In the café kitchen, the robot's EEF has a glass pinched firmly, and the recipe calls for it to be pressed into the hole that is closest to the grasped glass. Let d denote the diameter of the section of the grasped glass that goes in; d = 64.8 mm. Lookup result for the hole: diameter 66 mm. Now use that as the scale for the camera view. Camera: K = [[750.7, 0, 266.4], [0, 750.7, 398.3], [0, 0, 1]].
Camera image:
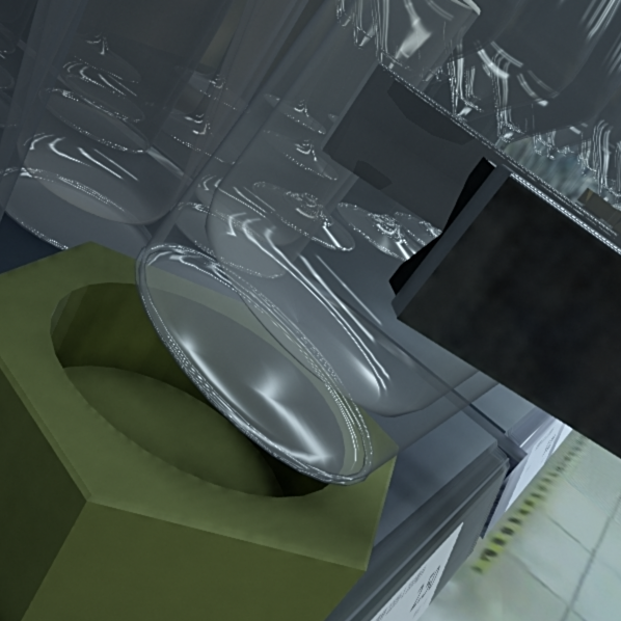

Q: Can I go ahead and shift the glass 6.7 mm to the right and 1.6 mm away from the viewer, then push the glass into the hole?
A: Not yet. That move goes the wrong way. Swing the glass's upper end 13° to the left and 4° toward the viewer, pivoting on its bottom. Move the glass 6.7 mm to the left and 1.6 mm away from the viewer. Then push it straight in.
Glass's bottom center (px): (255, 363)
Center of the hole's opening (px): (207, 378)
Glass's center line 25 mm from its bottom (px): (346, 276)
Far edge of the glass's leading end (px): (275, 320)
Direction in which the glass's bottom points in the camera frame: [-0.68, 0.64, 0.36]
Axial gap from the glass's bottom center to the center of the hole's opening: 9.3 mm
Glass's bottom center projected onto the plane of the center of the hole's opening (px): (233, 398)
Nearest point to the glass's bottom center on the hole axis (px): (228, 343)
